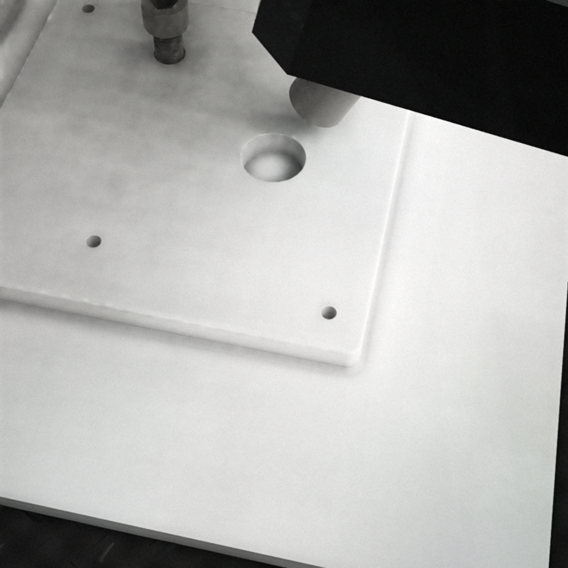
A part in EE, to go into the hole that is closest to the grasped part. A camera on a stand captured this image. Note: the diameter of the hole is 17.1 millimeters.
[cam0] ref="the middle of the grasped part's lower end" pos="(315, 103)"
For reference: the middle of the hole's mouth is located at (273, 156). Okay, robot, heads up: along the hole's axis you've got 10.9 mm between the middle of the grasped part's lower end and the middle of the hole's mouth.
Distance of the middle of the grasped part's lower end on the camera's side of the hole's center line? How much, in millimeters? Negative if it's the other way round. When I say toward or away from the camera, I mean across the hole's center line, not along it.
-9
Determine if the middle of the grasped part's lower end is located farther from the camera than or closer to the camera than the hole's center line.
Farther
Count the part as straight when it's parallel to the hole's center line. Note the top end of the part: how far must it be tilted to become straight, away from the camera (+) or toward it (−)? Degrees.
4.0°
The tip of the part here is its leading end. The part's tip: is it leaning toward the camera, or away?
away
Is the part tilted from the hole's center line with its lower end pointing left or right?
Left
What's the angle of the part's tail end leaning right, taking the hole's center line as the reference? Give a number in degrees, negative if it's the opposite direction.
24.8
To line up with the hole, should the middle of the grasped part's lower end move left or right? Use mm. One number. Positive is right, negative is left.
-11
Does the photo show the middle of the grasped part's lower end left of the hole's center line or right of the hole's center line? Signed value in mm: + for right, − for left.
11
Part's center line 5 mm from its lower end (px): (324, 91)
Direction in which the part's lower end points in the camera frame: [-0.43, 0.45, 0.78]
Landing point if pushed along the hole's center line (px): (314, 132)
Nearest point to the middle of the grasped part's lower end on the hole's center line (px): (273, 128)
